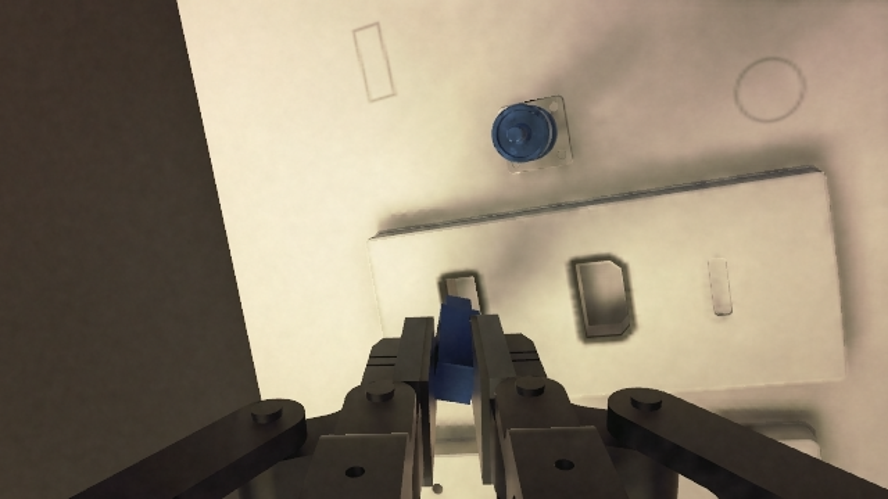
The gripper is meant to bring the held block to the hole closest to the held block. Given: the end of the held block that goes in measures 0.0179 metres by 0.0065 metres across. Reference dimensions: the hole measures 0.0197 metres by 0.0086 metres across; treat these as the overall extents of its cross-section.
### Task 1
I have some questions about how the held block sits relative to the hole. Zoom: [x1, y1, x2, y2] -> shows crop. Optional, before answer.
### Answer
[380, 270, 550, 440]
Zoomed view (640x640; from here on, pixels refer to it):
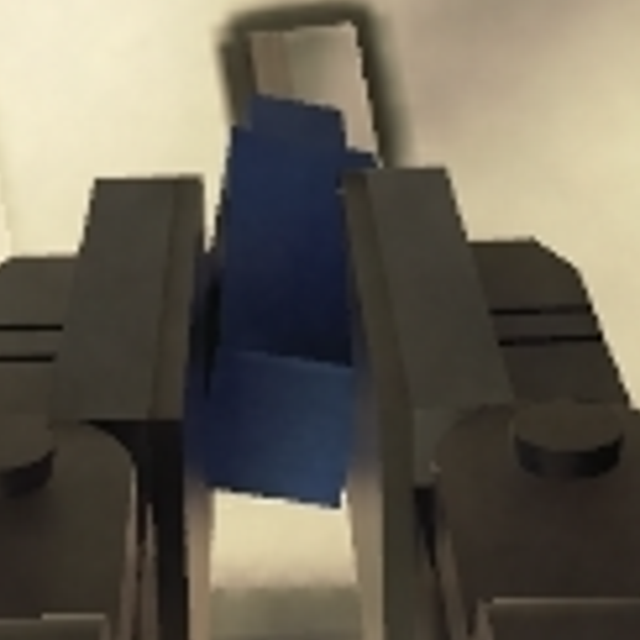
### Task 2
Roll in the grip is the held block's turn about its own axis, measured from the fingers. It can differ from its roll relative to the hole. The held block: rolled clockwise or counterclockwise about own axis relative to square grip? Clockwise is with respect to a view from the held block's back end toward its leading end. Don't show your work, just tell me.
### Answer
clockwise
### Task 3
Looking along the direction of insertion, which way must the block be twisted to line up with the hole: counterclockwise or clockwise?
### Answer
counterclockwise
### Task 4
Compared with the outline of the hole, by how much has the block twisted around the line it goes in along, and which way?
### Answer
Clockwise, 20°.
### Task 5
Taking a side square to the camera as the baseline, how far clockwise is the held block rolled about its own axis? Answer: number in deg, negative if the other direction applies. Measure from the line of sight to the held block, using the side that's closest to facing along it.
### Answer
11
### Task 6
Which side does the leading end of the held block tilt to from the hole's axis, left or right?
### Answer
left
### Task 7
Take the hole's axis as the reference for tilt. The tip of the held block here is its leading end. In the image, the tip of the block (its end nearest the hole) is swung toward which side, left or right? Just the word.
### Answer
left
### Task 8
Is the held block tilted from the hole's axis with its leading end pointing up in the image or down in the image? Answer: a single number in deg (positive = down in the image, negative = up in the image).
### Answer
-11
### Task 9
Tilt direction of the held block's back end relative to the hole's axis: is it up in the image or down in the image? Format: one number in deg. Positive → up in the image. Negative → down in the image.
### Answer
-11
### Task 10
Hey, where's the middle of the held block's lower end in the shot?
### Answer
[274, 218]
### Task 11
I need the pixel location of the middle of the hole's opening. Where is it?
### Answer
[322, 163]
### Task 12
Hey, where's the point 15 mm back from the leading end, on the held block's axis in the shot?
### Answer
[278, 330]
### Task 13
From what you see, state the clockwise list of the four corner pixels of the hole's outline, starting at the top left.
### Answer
[243, 38], [357, 25], [400, 289], [287, 298]
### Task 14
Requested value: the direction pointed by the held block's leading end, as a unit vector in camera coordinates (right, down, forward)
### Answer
[0.00, -0.35, 0.94]
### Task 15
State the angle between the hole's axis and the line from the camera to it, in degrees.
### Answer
20
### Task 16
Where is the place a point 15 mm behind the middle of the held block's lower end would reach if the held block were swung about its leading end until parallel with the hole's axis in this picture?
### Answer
[212, 284]
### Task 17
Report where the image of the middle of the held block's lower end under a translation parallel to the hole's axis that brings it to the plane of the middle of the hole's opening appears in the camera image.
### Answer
[321, 167]
